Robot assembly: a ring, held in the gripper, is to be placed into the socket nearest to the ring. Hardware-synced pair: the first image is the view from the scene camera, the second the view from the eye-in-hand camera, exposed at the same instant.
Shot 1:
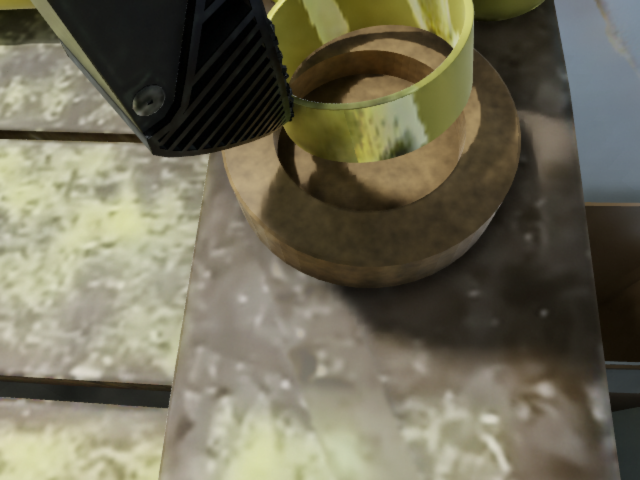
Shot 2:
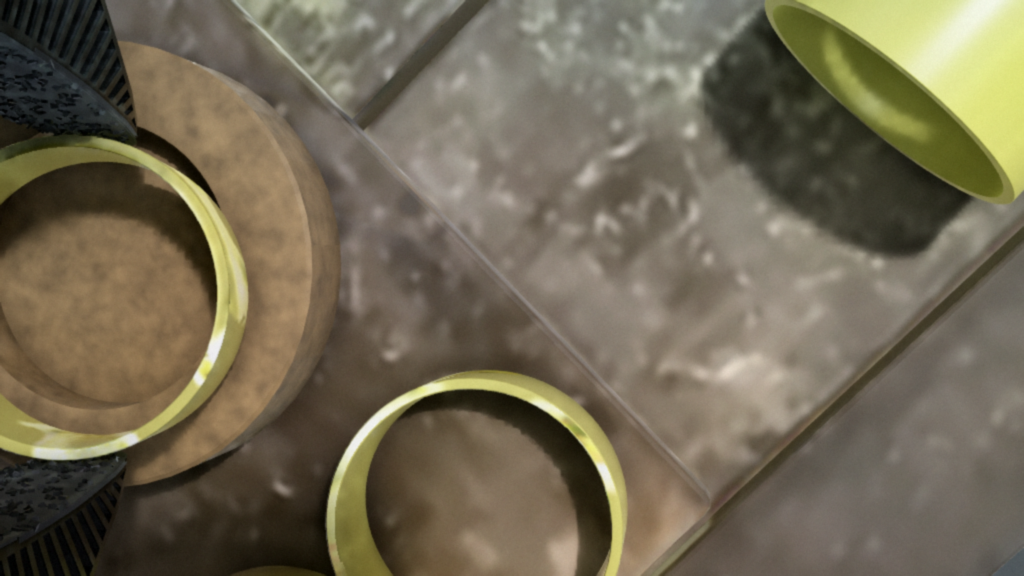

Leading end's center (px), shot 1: (372, 88)
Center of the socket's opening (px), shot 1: (368, 125)
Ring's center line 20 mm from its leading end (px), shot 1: (360, 26)
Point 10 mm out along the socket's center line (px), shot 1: (370, 102)
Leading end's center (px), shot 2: (102, 297)
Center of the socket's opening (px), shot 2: (94, 265)
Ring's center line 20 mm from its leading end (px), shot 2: (67, 296)
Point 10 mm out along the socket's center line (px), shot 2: (65, 265)
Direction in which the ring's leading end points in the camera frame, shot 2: [-0.07, 0.02, 1.00]
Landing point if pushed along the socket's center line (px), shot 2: (119, 296)
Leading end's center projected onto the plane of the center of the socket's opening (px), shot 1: (371, 102)
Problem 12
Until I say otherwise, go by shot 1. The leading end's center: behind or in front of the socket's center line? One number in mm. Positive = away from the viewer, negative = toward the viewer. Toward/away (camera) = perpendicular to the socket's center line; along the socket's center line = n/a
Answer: 7
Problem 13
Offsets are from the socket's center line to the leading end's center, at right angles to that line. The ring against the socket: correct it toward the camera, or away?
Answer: toward the camera
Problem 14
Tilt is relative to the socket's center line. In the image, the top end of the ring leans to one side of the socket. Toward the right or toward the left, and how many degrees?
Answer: Toward the left, 11°
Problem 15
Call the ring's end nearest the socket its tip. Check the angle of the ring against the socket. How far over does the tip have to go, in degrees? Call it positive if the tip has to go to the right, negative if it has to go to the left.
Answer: -11°
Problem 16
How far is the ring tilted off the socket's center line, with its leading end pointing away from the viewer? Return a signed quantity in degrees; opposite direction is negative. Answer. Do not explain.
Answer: -7
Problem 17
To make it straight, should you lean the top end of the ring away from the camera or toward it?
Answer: toward
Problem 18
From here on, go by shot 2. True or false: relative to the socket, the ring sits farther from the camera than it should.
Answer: False
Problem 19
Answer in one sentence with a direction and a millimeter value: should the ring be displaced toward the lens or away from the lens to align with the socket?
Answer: It should be displaced 5 mm away from the lens.
